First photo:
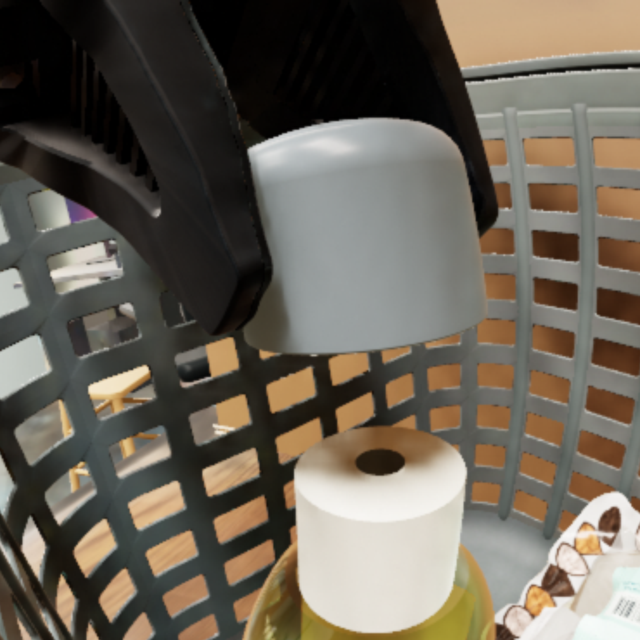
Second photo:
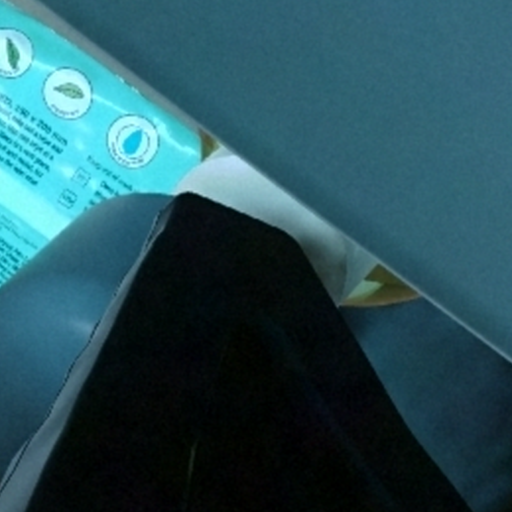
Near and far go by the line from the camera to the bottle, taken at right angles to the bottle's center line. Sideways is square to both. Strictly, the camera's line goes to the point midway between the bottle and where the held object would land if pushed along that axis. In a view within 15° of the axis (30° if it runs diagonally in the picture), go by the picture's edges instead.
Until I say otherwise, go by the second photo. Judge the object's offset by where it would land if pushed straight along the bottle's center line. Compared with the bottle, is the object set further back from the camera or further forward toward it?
Further forward
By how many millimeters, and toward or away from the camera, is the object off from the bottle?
1.7 mm toward the camera.
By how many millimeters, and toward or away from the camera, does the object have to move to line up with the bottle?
1.7 mm away from the camera.
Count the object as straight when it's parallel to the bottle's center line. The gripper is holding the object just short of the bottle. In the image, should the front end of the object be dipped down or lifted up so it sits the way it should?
down
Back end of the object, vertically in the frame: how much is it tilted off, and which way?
4°, down
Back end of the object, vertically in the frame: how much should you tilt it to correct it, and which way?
4°, up
